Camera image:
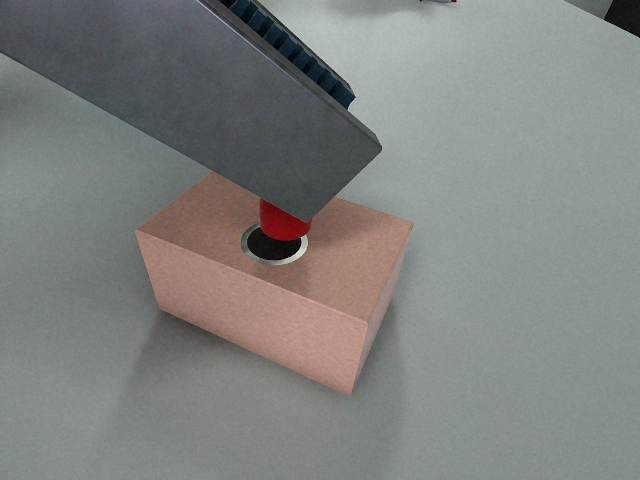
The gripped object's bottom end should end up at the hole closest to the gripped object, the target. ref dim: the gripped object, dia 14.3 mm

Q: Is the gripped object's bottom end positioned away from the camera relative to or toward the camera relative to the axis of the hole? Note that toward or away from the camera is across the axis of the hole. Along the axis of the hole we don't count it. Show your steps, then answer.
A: Bottom at (286, 223), hole at (274, 241)
Gap along the axis ≈ 8.0 mm
Pushed straight in, it lands at (285, 245)
Its miss has a component of 3.7 px toward the camera
Scale that way ≈ 2.35 px/mm
Offset = 3.7 / 2.35 = 1.6 mm
Answer: Toward
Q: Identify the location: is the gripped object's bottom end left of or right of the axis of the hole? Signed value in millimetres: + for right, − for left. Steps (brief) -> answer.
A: Bottom at (286, 223), hole at (274, 241)
Gap along the axis ≈ 8.0 mm
Pushed straight in, it lands at (285, 245)
Its miss has a component of 11.2 px right
Scale that way ≈ 3.51 px/mm
Offset = 11.2 / 3.51 = 3.2 mm
Answer: 3.2
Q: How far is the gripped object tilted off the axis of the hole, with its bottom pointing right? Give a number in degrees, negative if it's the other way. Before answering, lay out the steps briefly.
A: Bottom at (286, 223)
10 mm back along its center line: (285, 193)
If it were straight, that would be at (286, 193)
The difference has a component of 0.7 px left
At about 3.93 px/mm, that's 0.7 / 3.93 = 0.2 mm
Its top leans asin(0.2 / 10) = 1° that way, so its bottom points right
Answer: 1
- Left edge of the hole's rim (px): (247, 241)
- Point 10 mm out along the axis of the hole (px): (274, 213)
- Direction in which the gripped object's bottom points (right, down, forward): [-0.05, 0.73, 0.68]
